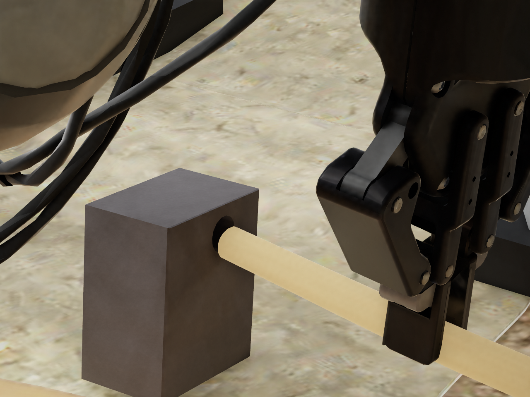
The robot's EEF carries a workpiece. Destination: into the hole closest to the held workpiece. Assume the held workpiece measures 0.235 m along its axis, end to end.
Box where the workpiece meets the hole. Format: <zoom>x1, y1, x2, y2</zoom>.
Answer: <zoom>210, 160, 370, 320</zoom>
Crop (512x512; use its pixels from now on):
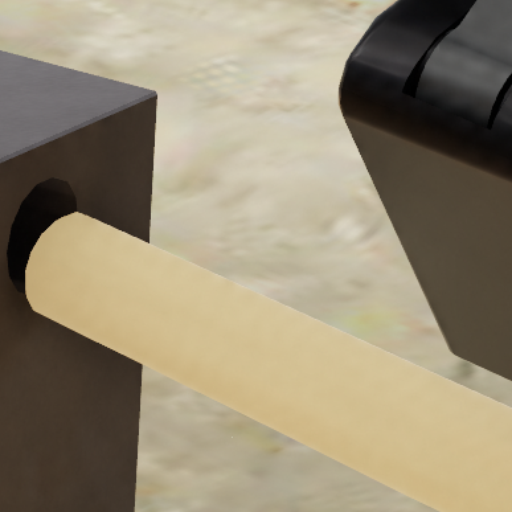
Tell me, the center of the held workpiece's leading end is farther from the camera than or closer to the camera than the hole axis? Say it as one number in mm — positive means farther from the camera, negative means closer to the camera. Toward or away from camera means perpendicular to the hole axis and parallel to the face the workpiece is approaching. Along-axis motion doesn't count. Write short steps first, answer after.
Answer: Leading end at (52, 259), hole at (42, 236)
Gap along the axis ≈ 0.8 mm
Pushed straight in, it lands at (47, 258)
Its miss has a component of 10.9 px farther from the camera
Scale that way ≈ 4.1 px/mm
Offset = 10.9 / 4.1 = 2.7 mm
So: 2.7
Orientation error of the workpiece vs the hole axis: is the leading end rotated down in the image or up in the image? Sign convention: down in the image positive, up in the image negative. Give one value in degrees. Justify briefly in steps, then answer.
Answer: Leading end at (52, 259)
50 mm back along its center line: (374, 400)
If it were straight, that would be at (388, 354)
The difference has a component of 48.2 px down in the image
At about 8.17 px/mm, that's 48.2 / 8.17 = 5.9 mm
Its back end leans asin(5.9 / 50) = 7° that way, so its leading end points up in the image
So: -7
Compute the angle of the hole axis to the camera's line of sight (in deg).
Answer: 59
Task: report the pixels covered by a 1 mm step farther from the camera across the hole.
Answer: 4.1
